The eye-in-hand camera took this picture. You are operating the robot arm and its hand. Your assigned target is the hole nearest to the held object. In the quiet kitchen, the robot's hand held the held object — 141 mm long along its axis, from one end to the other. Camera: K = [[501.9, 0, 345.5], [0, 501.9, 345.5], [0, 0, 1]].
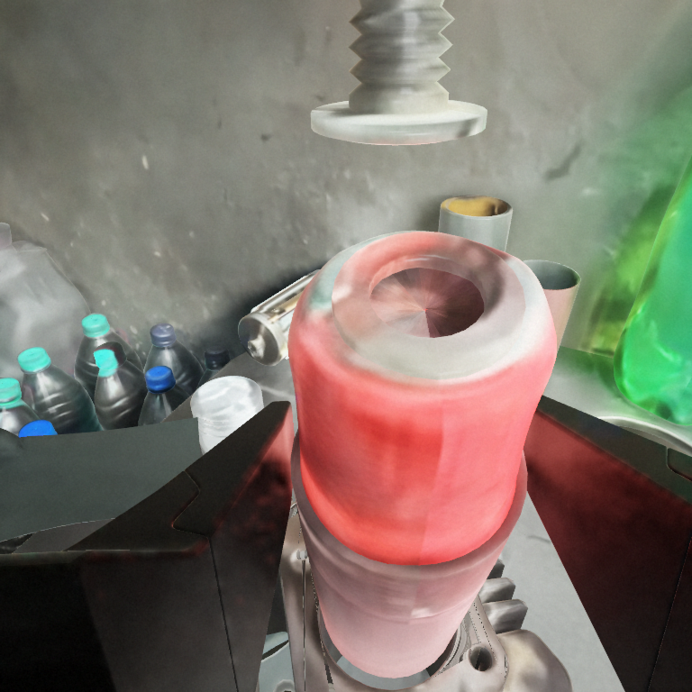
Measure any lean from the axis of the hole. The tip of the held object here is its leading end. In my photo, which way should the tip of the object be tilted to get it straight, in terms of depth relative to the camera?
Toward the camera
